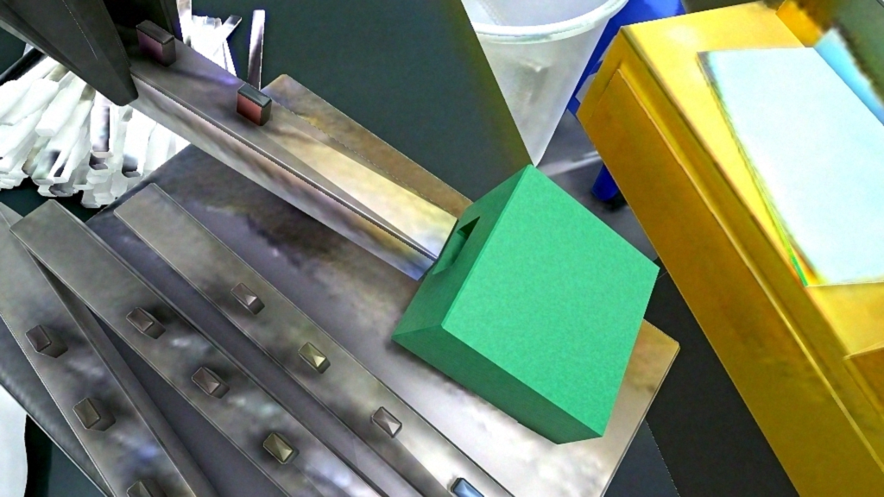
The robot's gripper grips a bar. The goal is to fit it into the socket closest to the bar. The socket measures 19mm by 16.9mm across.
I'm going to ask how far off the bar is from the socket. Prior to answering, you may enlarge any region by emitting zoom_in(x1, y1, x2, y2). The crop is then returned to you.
zoom_in(190, 60, 520, 390)
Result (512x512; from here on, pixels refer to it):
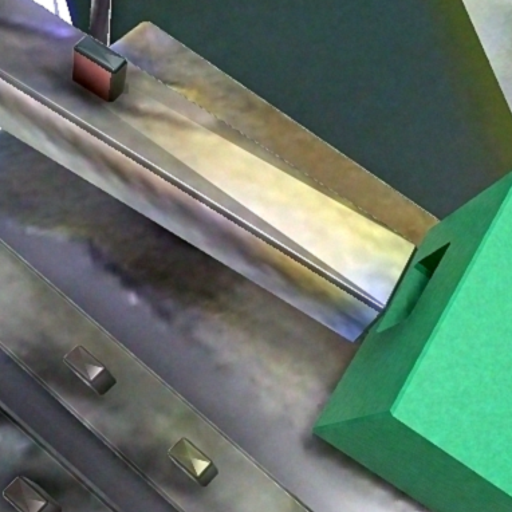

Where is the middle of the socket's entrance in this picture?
(412, 288)

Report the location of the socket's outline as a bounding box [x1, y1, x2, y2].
[373, 239, 452, 334]

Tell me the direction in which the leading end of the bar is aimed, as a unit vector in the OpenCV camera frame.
[0.84, 0.53, 0.12]

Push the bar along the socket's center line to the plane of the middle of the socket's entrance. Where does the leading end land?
(403, 306)

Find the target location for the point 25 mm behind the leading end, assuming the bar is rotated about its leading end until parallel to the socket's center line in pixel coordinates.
(282, 219)

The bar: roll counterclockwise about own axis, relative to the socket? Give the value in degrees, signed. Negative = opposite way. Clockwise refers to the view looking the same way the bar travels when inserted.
11

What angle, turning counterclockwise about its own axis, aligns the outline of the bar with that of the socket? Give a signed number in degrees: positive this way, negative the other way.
-11

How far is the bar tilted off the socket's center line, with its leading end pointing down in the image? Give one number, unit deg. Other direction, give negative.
-4

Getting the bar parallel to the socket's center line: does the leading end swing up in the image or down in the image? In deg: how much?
4° down

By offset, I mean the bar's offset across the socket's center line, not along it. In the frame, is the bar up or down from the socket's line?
It's down from the line in the frame.

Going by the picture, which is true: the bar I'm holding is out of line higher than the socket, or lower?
lower

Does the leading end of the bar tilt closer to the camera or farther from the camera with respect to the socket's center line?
Closer

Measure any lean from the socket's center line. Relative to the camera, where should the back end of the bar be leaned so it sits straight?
Toward the camera

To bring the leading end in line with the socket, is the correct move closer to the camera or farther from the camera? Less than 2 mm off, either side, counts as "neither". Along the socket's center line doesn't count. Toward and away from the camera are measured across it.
Farther

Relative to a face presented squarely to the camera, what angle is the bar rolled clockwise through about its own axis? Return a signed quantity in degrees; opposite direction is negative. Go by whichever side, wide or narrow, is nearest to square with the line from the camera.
-35
